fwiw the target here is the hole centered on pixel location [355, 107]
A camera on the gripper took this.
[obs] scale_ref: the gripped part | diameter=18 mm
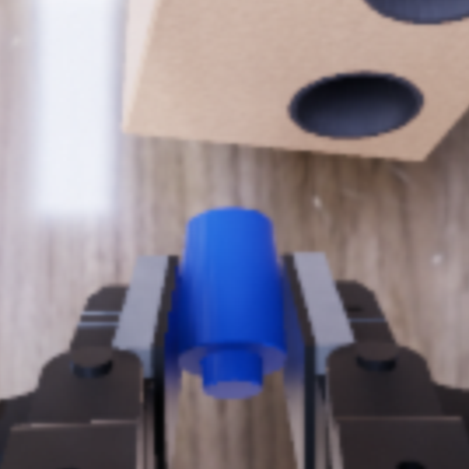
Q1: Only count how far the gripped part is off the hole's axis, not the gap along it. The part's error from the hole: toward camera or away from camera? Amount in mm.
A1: Away from camera, 7.1 mm.
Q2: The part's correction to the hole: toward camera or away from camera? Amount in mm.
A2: Toward camera, 7.1 mm.
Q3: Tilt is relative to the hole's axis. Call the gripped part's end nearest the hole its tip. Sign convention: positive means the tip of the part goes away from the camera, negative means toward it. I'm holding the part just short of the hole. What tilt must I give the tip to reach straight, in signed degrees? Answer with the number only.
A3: -3.8
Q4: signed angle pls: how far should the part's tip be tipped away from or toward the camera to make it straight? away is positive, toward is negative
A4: -3.8°
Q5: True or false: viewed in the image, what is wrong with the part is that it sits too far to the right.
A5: False
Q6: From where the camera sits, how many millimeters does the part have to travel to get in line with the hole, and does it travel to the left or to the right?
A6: 22.9 mm, to the right
